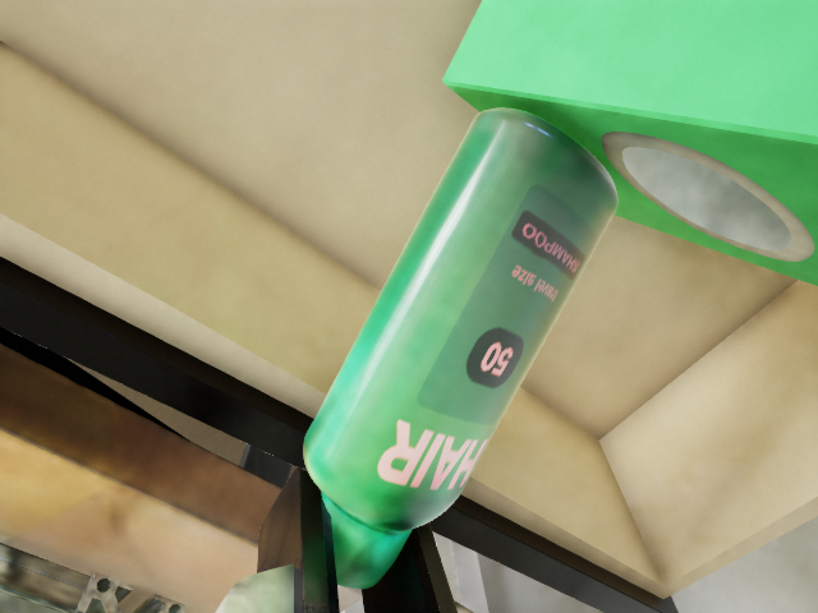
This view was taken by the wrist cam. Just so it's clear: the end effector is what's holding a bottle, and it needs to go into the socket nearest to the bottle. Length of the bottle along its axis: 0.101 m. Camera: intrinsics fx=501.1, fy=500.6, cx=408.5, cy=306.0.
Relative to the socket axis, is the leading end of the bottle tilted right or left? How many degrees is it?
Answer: Left, 2 degrees

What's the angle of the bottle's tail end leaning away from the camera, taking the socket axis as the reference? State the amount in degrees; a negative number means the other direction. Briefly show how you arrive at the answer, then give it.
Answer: If it were straight, the bottle would be seen about 78° from end-on
It's seen about 73° from end-on
Its tail end leans 78 - 73 = 5° toward the camera, so its leading end points away from the camera
Answer: -5
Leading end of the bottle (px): (555, 153)
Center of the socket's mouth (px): (705, 203)
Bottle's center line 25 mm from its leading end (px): (498, 259)
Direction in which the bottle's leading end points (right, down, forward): [0.47, -0.88, -0.09]
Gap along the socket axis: 3.3 mm
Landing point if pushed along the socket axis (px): (564, 138)
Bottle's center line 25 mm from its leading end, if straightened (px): (496, 258)
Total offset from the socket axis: 30.2 mm
